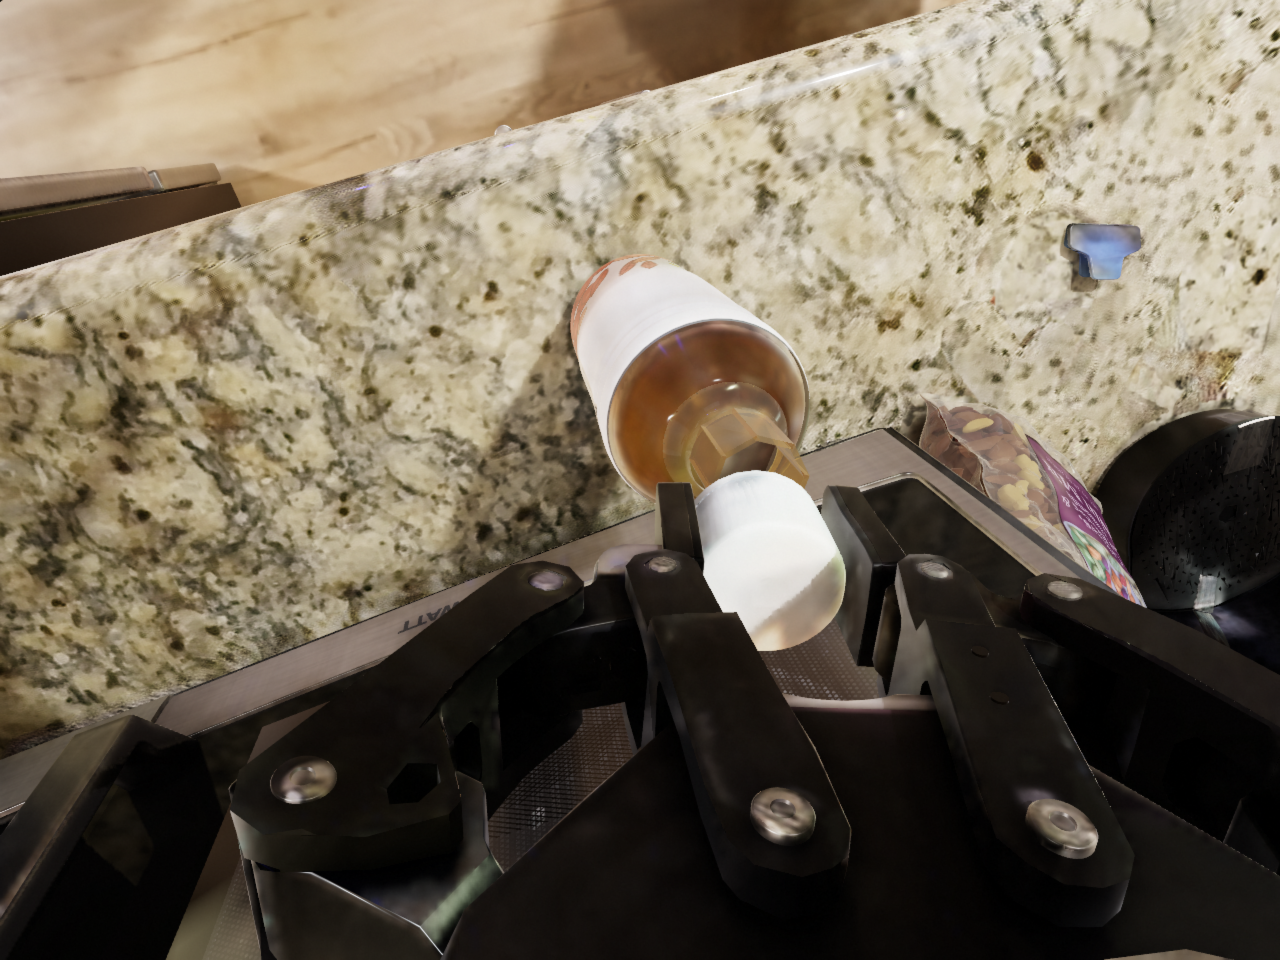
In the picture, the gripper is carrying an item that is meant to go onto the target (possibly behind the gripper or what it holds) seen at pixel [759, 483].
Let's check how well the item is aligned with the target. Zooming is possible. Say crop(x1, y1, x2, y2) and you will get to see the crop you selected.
crop(590, 390, 890, 690)
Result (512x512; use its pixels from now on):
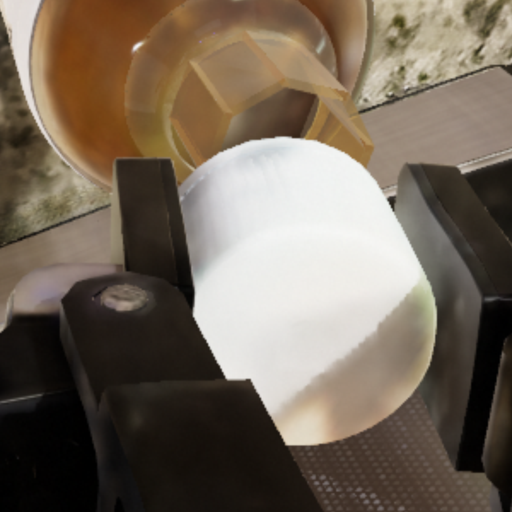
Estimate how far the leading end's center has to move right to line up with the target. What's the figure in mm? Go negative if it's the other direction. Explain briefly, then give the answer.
Leading end at (275, 244), target at (289, 159)
Gap along the axis ≈ 19.8 mm
Pushed straight on, it lands at (235, 180)
Its miss has a component of 52.8 px left
Scale that way ≈ 6.83 px/mm
Offset = 52.8 / 6.83 = 7.7 mm
=> 7.7
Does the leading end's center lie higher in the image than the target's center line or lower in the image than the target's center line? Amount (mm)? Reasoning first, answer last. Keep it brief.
Leading end at (275, 244), target at (289, 159)
Gap along the axis ≈ 19.8 mm
Pushed straight on, it lands at (235, 180)
Its miss has a component of 17.6 px toward the bottom of the picture
Scale that way ≈ 6.43 px/mm
Offset = 17.6 / 6.43 = 2.7 mm
=> Lower, 2.7 mm
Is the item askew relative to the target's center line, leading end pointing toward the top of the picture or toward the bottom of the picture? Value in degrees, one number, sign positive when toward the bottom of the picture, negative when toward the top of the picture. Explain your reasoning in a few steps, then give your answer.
Leading end at (275, 244)
20 mm back along its center line: (298, 329)
If it were straight, that would be at (326, 323)
The difference has a component of 5.2 px toward the bottom of the picture
At about 7.55 px/mm, that's 5.2 / 7.55 = 0.7 mm
Its tail end leans asin(0.7 / 20) = 2° that way, so its leading end points toward the top of the picture
=> -2
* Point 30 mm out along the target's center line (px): (362, 257)
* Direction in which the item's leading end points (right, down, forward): [0.00, -0.43, 0.90]
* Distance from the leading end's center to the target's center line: 8.2 mm
